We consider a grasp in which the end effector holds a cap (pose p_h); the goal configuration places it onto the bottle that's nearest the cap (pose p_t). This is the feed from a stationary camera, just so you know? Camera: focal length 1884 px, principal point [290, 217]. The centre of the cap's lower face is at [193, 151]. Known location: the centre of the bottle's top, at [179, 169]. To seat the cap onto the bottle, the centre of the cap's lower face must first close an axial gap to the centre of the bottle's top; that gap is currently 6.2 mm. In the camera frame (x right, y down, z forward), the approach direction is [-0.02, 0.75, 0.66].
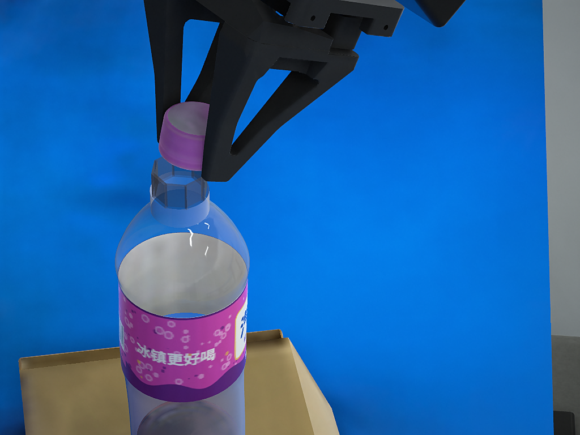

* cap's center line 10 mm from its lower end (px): [195, 132]
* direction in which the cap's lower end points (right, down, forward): [-0.15, 0.80, 0.57]
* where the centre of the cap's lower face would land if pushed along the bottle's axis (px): [193, 162]
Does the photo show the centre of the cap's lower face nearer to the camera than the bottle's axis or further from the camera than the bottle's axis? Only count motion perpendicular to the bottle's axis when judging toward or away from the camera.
further
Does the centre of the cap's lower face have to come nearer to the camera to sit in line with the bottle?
yes
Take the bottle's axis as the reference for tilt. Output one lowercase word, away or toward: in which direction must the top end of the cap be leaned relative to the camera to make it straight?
toward
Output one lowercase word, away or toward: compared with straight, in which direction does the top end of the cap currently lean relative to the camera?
away
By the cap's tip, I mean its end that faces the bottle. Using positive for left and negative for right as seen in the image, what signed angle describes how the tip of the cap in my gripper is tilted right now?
8°
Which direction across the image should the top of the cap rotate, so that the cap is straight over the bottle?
Left
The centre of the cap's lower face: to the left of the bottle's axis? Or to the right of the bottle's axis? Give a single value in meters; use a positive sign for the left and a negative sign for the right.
-0.0062
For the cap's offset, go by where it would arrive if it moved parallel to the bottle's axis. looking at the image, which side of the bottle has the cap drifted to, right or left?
right
